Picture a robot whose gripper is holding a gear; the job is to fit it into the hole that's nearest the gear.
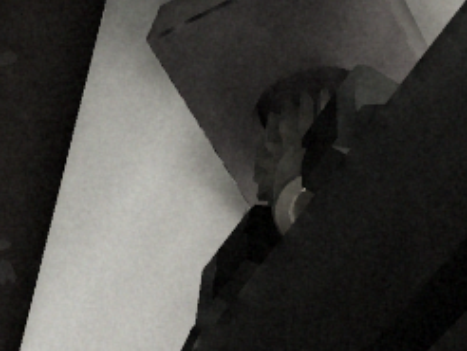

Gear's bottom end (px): [324, 149]
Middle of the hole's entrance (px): [322, 132]
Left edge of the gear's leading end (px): [257, 144]
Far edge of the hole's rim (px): [317, 195]
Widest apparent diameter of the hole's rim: 145 px
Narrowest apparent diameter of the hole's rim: 129 px
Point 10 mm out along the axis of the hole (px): [320, 160]
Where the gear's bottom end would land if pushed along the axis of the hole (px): [324, 146]

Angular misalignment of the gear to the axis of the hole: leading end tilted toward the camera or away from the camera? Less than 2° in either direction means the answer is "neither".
neither

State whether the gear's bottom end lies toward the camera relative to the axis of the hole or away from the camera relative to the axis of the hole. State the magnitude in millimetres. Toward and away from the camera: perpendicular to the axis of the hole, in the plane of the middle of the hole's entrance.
Away, 3 mm
